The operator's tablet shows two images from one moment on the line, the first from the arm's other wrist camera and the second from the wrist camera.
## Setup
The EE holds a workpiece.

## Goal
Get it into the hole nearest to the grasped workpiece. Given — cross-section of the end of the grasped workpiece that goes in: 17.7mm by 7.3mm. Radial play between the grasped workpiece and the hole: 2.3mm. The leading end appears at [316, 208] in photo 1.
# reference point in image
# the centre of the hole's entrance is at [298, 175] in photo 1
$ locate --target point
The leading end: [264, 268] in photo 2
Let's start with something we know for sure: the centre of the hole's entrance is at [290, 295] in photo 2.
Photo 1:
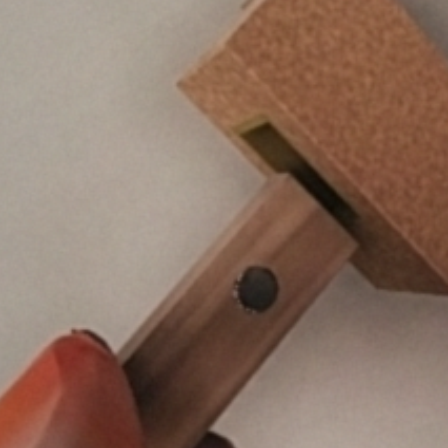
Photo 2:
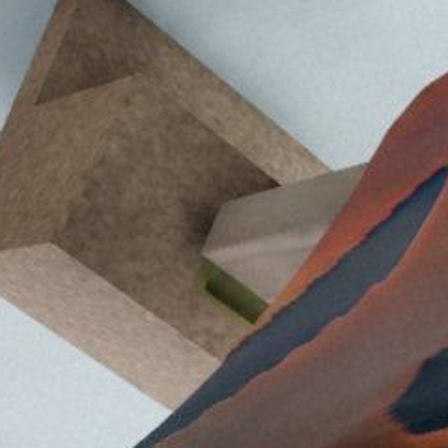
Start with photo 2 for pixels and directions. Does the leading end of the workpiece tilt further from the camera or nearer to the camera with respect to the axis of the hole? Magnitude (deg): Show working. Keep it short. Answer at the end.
Leading end at [264, 268]
10 mm back along its center line: [318, 256]
If it were straight, that would be at [315, 262]
The difference has a component of 3.7 px further from the camera
At about 6.96 px/mm, that's 3.7 / 6.96 = 0.5 mm
Its back end leans asin(0.5 / 10) = 3° that way, so its leading end points nearer to the camera
So: nearer, 3°
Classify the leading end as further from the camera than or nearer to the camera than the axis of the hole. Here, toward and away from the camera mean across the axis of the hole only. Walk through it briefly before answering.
Photo 2: leading end at [264, 268], hole at [290, 295]
Photo 1: leading end at [316, 208], hole at [298, 175]
Let g be the gap along the axis, d the offset away from photo 2's camera, and s the offset downward in photo 2
s ≈ -3.6 mm
In photo 2 it looks -2.9 mm out along the axis: 0.6 g + 0.8 d + 0.01 s = -2.9
In photo 1 it looks 2.4 mm out along the axis: 0.92 g + 0.13 d - 0.37 s = 2.4
Solving: g = 1.9 mm, d = -5.0 mm
So: nearer
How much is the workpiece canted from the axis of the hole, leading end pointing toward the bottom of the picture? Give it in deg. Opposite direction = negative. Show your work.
Leading end at [264, 268]
10 mm back along its center line: [318, 256]
If it were straight, that would be at [315, 262]
The difference has a component of 6.1 px toward the top of the picture
At about 8.83 px/mm, that's 6.1 / 8.83 = 0.7 mm
Its back end leans asin(0.7 / 10) = 4° that way, so its leading end points toward the bottom of the picture
So: 4
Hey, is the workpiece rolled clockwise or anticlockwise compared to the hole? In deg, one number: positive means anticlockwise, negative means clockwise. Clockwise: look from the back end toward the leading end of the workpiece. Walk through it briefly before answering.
Across its leading end, its midline runs from [253, 294] to [274, 242]
Matched to the hole, that would run from [253, 294] to [274, 242]
So it's rolled about 0°
So: 0
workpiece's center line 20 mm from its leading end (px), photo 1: [240, 298]
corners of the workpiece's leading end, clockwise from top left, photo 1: [272, 173], [289, 170], [361, 244], [340, 242]
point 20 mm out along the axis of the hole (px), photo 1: [225, 266]
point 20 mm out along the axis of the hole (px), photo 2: [398, 286]
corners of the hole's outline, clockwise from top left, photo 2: [245, 204], [370, 302], [334, 384], [203, 289]
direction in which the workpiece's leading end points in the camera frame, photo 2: [-0.63, 0.17, 0.76]
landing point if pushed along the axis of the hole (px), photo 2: [255, 269]
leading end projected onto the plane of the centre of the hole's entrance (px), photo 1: [322, 200]
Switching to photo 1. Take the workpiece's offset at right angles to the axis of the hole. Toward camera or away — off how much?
2.0 mm away from the camera.
